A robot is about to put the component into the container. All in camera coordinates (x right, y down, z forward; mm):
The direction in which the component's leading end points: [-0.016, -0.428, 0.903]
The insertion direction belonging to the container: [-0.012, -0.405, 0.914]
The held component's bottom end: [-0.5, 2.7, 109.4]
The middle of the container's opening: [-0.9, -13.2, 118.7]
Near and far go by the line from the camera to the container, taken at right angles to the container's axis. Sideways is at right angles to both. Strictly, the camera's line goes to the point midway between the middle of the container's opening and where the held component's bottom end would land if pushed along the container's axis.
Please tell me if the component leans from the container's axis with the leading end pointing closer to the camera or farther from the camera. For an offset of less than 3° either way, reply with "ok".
ok
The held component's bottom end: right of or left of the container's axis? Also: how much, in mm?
0 mm
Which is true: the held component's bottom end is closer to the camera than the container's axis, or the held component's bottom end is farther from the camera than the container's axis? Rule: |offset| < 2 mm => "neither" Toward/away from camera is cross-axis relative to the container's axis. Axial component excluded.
farther
